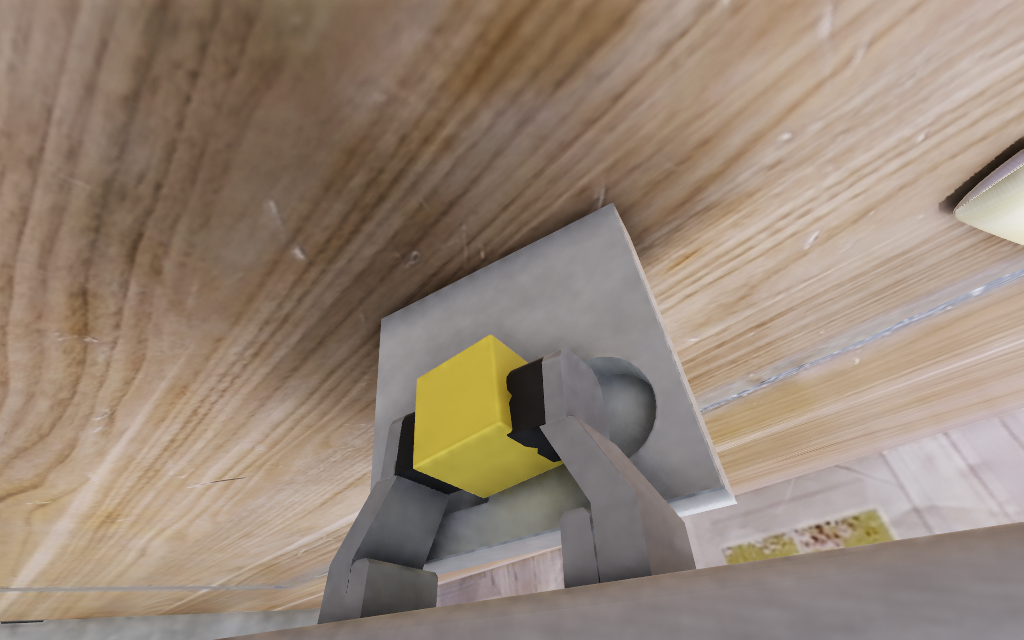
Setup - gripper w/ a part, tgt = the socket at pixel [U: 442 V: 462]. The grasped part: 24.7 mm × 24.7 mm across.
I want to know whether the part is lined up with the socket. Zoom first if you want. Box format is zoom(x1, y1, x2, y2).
zoom(270, 140, 770, 640)
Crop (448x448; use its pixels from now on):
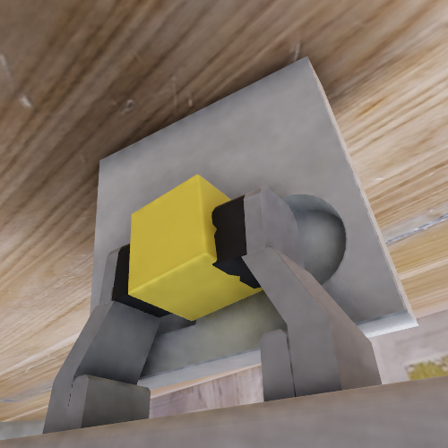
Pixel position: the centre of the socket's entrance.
[154, 288]
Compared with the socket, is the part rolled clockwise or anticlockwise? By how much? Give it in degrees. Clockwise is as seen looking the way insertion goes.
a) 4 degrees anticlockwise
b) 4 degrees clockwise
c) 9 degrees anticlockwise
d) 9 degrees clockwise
a
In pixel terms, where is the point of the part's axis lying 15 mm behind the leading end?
[188, 245]
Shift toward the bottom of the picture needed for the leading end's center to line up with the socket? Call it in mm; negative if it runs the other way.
+14.4
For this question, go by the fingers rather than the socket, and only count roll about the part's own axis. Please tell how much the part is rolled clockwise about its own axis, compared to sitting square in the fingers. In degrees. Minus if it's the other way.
-7
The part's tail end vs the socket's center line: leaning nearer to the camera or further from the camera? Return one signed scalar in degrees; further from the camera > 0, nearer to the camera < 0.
+9
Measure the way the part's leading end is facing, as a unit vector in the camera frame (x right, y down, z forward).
[0.60, 0.51, 0.62]
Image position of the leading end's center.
[221, 265]
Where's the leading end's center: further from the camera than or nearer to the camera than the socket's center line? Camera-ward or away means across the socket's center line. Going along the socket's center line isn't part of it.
nearer
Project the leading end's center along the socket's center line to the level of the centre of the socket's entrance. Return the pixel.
[226, 268]
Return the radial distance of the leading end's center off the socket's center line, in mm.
26.1 mm
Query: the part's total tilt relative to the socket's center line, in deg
9 degrees
